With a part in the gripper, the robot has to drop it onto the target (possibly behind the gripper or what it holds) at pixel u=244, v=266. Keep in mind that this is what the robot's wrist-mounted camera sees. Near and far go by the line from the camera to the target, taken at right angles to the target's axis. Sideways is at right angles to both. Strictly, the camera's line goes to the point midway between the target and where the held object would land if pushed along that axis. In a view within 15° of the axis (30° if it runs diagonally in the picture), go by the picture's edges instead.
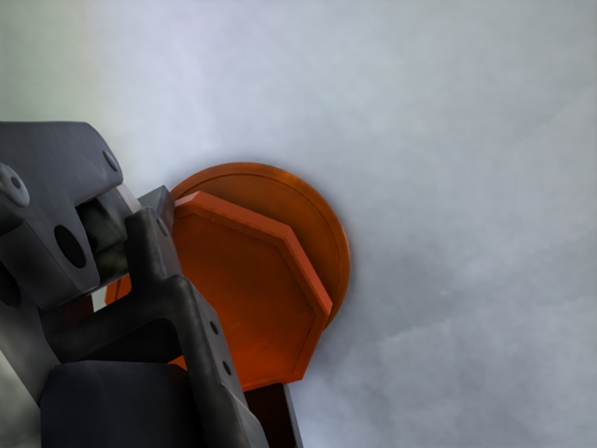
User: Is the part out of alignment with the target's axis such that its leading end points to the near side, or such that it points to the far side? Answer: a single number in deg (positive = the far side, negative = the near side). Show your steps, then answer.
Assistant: If it were straight, the part would be seen about 27° from end-on
It's seen about 39° from end-on
Its back end leans 39 - 27 = 12° to the far side, so its leading end points to the near side
Answer: -12
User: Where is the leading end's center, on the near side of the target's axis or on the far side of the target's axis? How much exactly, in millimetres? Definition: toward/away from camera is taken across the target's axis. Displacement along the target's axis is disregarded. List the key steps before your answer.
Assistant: Leading end at (219, 295), target at (244, 266)
Gap along the axis ≈ 13.3 mm
Pushed straight on, it lands at (228, 278)
Its miss has a component of 18.3 px to the far side
Scale that way ≈ 2.88 px/mm
Offset = 18.3 / 2.88 = 6.4 mm
Answer: 6.4 mm to the far side
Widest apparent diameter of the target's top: 210 px
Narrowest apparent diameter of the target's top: 193 px
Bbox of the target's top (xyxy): [143, 163, 349, 360]
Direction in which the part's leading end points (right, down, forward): [0.20, -0.45, 0.87]
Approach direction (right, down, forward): [0.08, -0.29, 0.95]
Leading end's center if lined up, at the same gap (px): (236, 282)
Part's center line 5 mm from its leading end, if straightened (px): (215, 302)
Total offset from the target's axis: 7.0 mm
